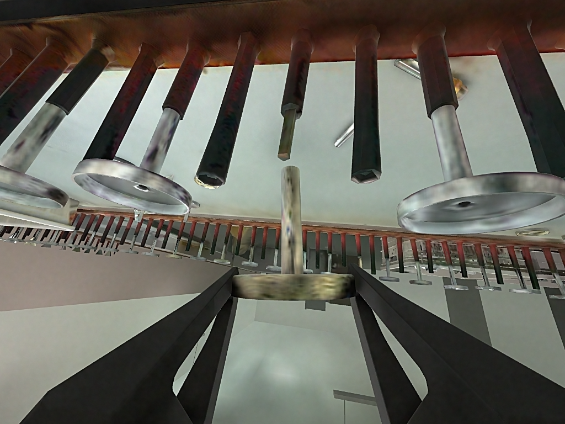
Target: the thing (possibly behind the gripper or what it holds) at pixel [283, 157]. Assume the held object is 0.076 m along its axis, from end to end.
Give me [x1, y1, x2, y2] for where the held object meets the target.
[230, 130, 330, 230]
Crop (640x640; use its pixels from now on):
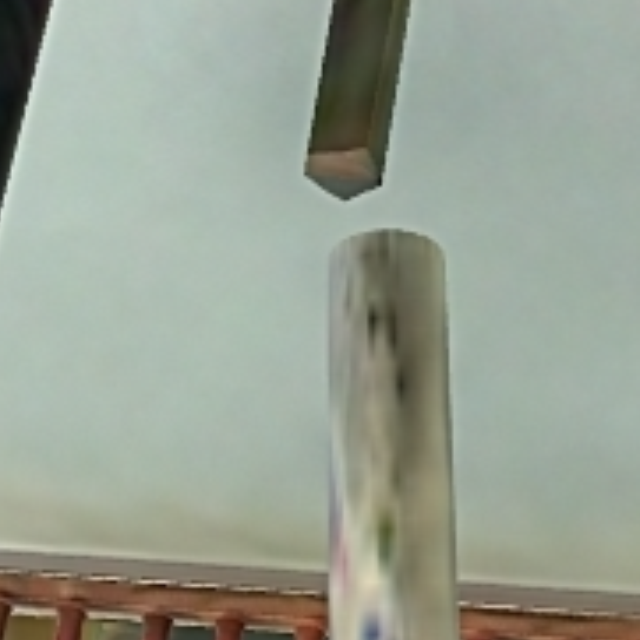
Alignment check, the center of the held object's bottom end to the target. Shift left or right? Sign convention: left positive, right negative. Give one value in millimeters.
+5.4
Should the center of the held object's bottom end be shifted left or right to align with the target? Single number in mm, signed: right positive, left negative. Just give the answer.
-5.4
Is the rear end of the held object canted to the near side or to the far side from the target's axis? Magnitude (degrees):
1° to the far side
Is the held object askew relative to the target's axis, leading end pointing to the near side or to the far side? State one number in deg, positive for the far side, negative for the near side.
-1
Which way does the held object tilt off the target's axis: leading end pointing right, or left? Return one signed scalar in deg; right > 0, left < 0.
-6
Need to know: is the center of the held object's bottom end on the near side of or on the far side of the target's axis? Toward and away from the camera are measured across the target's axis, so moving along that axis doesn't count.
Far side
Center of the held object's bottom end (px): x=386, y=262
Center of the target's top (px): x=343, y=177
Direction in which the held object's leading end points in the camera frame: [0.00, -0.95, 0.33]
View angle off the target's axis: 54°
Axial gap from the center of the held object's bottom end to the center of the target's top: 6.7 mm
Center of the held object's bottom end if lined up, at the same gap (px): x=336, y=232
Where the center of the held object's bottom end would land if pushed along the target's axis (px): x=391, y=208
